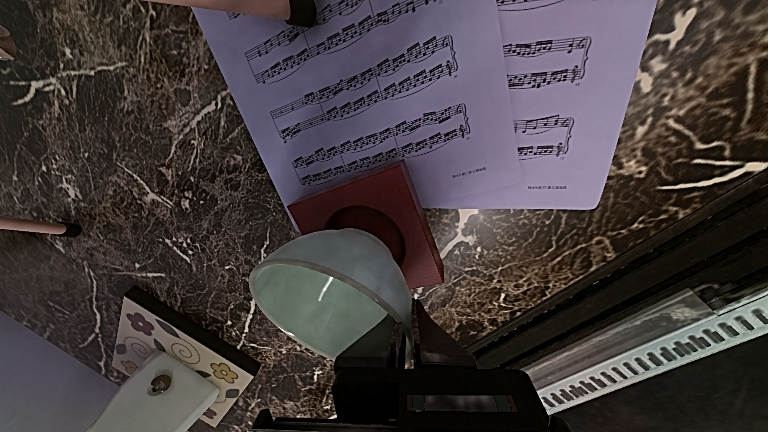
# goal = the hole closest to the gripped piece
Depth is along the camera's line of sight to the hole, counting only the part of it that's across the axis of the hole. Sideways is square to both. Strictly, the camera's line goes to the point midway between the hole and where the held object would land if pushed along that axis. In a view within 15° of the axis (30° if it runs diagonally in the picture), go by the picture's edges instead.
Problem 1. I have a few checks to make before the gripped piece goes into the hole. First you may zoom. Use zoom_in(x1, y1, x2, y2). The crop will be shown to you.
zoom_in(250, 170, 470, 390)
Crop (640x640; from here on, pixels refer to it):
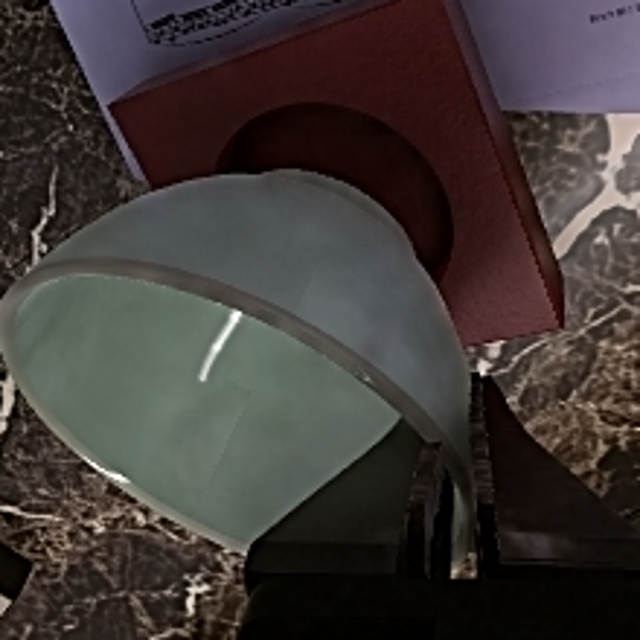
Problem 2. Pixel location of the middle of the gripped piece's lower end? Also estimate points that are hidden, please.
(323,244)
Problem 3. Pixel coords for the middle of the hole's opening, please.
(328,222)
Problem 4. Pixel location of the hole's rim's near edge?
(383,120)
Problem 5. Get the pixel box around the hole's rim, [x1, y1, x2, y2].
[209, 102, 453, 328]
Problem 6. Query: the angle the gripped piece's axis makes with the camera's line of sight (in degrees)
54°
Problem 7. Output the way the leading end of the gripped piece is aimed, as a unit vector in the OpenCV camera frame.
[0.30, -0.62, 0.72]
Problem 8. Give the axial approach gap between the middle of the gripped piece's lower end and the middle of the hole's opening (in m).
0.0094 m
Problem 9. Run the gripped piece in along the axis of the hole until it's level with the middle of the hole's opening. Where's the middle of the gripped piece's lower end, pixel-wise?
(331,227)
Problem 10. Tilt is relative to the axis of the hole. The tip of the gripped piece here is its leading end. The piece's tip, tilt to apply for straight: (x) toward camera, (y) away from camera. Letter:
y
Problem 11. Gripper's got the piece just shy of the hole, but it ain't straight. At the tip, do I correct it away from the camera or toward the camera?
Away
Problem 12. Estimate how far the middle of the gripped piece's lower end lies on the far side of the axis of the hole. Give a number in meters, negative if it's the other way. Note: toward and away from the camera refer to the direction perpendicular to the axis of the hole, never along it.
0.0009
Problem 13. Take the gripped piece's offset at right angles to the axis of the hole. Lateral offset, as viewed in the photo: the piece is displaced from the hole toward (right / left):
Right
